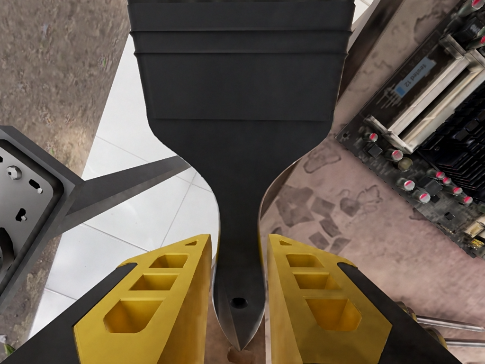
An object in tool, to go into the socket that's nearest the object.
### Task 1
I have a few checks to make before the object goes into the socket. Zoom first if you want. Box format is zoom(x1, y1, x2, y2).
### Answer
zoom(190, 254, 300, 364)
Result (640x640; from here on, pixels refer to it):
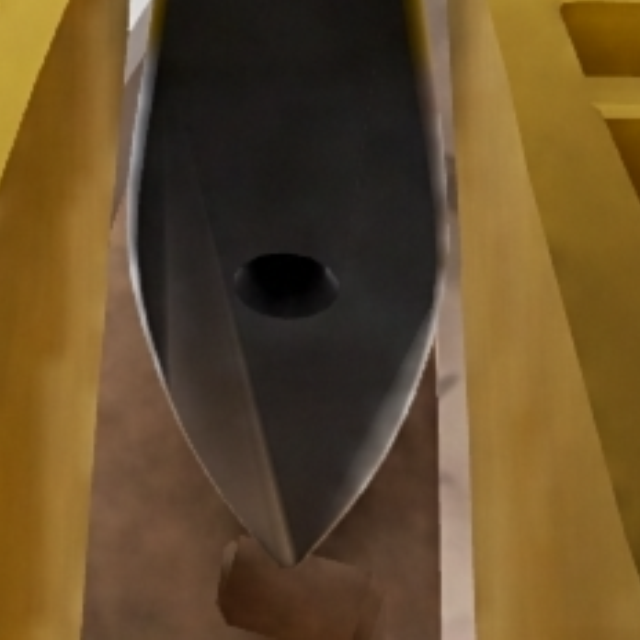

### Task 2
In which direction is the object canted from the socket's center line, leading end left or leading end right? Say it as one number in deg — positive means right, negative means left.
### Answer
8

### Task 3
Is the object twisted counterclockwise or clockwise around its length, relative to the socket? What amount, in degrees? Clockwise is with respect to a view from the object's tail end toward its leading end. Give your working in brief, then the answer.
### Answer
Across its leading end, its midline runs from [270, 544] to [306, 546]
Matched to the socket, that would run from [270, 542] to [306, 547]
So it's rolled about 4° counterclockwise
=> 4 degrees counterclockwise

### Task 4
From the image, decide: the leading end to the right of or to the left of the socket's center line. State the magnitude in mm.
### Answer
3.2 mm left

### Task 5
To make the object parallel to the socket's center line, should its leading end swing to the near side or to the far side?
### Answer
Near side

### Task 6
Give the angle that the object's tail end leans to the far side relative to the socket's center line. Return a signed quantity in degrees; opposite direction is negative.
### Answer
-14

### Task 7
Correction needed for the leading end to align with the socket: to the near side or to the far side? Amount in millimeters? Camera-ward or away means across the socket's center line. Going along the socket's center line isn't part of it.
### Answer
3.4 mm to the near side

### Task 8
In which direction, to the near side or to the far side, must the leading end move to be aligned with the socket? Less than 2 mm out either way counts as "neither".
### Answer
Near side
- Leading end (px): [288, 545]
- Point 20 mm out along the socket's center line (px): [343, 461]
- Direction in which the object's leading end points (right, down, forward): [-0.01, 0.90, 0.43]
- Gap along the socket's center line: 1.5 mm
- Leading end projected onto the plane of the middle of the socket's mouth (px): [285, 554]
